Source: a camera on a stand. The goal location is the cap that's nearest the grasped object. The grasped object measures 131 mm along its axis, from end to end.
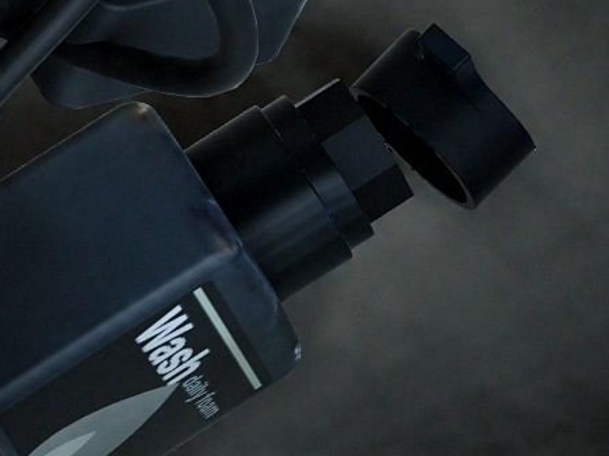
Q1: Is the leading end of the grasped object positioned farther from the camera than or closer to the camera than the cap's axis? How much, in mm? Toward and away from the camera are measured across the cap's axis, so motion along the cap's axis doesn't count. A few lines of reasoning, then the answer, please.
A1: Leading end at [374, 136], cap at [412, 149]
Gap along the axis ≈ 4.7 mm
Pushed straight in, it lands at [393, 117]
Its miss has a component of 9.5 px closer to the camera
Scale that way ≈ 1.04 px/mm
Offset = 9.5 / 1.04 = 9.1 mm
Final answer: 9.1 mm closer
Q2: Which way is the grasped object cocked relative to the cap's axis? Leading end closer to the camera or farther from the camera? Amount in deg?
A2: 6° closer
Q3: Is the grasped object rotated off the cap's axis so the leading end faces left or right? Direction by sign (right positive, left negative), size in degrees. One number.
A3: 13
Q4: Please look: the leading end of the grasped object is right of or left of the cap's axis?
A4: left
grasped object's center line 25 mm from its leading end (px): [251, 216]
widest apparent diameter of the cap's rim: 152 px
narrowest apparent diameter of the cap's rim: 27 px
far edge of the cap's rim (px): [402, 158]
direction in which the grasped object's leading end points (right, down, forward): [0.84, -0.54, 0.11]
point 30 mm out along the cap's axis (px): [291, 271]
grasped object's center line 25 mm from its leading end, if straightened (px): [272, 240]
